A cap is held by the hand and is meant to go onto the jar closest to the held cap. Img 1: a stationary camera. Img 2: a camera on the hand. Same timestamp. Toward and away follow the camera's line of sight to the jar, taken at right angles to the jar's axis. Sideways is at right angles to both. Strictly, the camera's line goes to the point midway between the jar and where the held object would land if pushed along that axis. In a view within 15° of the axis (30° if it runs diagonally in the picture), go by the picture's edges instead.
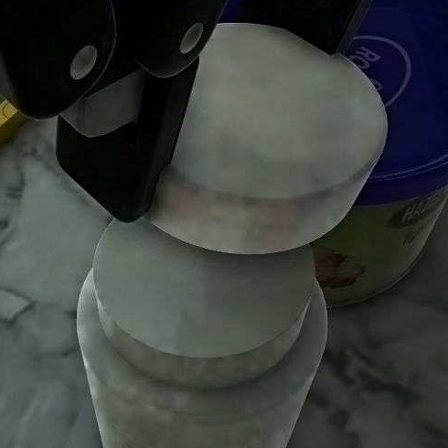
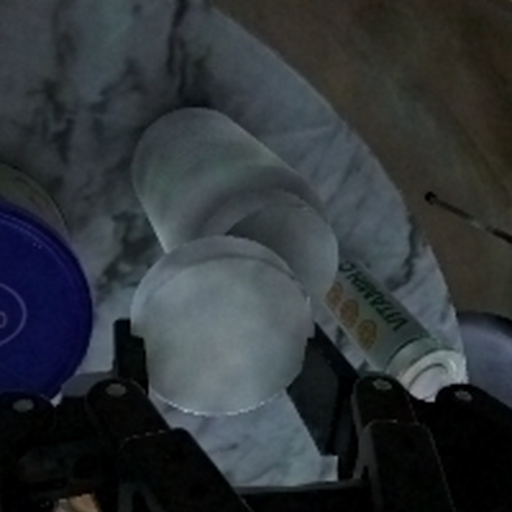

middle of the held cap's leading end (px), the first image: (232, 158)
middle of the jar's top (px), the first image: (200, 263)
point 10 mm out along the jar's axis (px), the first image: (202, 230)
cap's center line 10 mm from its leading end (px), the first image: (245, 118)
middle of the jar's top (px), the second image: (275, 271)
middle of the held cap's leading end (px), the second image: (217, 317)
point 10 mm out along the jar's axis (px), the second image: (288, 289)
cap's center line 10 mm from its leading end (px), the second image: (223, 334)
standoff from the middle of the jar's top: 8 mm
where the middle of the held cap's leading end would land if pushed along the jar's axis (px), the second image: (210, 303)
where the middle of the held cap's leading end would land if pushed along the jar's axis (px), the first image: (229, 184)
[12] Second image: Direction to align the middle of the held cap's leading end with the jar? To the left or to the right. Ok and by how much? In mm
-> right, 20 mm
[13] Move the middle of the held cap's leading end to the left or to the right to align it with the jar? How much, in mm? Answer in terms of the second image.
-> right, 20 mm
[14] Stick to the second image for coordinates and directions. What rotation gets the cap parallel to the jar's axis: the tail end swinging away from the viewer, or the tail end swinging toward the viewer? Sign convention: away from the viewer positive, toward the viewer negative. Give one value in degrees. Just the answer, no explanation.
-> +9
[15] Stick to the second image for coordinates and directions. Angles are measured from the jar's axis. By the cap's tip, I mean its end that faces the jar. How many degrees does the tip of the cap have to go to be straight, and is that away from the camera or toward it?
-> 9°, toward the camera
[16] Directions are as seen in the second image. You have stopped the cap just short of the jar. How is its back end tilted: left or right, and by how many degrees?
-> Left, 3°
